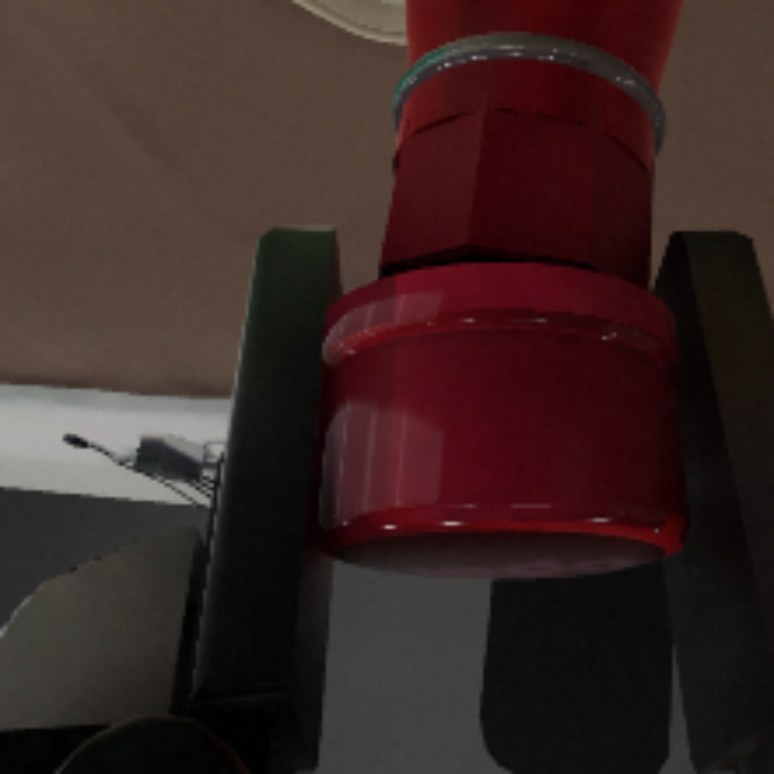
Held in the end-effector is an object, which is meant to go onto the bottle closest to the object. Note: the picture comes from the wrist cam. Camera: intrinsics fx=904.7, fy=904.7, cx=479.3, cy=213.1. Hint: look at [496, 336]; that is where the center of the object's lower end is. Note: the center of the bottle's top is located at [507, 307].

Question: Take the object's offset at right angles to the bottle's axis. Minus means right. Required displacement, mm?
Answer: -1 mm

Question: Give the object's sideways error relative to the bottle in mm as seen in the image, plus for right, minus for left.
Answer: -1 mm

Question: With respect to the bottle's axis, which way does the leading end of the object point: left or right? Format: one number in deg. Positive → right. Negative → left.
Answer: -7

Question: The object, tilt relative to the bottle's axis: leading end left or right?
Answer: left

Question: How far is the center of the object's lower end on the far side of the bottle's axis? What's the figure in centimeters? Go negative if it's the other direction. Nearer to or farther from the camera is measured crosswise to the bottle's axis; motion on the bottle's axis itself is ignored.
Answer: -0.1

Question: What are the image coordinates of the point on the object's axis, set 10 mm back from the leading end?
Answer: [498, 457]

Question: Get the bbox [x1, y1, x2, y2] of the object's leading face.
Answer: [319, 262, 675, 389]

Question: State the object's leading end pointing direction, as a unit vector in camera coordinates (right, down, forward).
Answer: [0.00, -0.88, 0.47]

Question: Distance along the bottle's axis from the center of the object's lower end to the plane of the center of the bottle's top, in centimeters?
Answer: 0.3 cm

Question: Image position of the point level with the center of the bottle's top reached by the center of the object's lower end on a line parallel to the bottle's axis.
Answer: [500, 300]

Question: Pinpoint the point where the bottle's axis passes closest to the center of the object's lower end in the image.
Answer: [503, 343]

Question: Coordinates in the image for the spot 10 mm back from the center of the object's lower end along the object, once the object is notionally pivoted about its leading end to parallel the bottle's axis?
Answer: [482, 456]

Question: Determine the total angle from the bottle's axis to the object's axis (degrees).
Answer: 7°
